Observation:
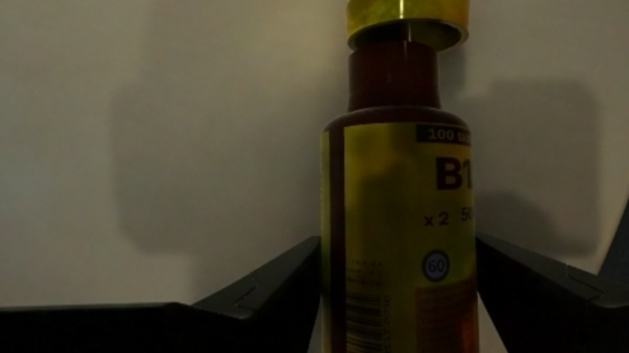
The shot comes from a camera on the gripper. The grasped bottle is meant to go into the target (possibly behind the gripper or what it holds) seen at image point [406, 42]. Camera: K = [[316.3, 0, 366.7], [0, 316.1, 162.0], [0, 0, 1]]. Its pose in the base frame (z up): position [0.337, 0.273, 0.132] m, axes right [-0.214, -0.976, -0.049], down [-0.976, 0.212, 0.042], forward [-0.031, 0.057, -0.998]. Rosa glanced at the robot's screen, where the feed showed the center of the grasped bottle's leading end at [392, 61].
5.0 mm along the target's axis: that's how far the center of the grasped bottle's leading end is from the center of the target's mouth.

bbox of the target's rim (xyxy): [354, 21, 461, 57]
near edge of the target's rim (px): [407, 21]
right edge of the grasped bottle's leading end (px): [438, 58]
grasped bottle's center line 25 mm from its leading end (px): [394, 132]
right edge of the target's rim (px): [460, 39]
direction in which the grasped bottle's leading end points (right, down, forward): [-0.02, -1.00, 0.07]
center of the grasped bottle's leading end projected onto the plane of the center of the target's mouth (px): [392, 46]
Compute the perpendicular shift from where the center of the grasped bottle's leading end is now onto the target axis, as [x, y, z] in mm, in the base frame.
[-0.9, -4.6, 3.6]
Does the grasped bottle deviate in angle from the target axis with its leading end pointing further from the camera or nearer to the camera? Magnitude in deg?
further, 7 deg
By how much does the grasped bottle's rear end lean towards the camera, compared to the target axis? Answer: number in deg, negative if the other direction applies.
7
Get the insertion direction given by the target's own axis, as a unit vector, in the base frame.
[0.98, -0.19, 0.00]
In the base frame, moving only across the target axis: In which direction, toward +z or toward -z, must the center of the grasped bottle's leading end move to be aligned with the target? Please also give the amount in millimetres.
+z, 4 mm
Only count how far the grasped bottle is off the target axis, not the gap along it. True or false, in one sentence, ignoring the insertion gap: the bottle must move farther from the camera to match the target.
False, it must not move farther from the camera.
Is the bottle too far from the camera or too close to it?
Too far from the camera, by 3 mm.
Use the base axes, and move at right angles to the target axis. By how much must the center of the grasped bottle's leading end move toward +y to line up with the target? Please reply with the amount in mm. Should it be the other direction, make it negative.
-5
